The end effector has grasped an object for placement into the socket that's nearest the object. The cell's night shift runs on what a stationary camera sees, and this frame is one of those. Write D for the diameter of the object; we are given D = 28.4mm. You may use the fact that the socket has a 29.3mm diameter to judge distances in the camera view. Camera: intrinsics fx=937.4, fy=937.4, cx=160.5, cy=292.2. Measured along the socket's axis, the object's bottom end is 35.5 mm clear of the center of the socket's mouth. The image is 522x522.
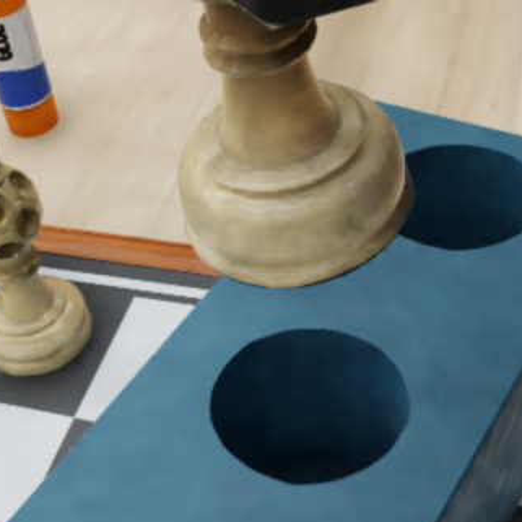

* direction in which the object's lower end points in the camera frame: [0.26, 0.64, 0.73]
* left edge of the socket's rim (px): (209, 405)
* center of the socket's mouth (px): (307, 400)
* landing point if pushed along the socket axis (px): (309, 384)
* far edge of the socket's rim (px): (302, 327)
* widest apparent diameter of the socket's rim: 200 px
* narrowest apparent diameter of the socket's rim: 155 px
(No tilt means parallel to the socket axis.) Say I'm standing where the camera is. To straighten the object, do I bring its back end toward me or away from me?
Away
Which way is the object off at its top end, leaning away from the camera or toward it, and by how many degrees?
Toward the camera, 4°
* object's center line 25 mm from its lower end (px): (261, 41)
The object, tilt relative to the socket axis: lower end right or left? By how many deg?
right, 6°
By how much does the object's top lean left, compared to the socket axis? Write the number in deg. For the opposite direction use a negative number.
6
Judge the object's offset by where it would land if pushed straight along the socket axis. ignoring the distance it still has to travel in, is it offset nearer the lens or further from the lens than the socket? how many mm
further from the lens, 3.0 mm
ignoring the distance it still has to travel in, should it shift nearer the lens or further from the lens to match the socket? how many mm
nearer the lens, 3.0 mm
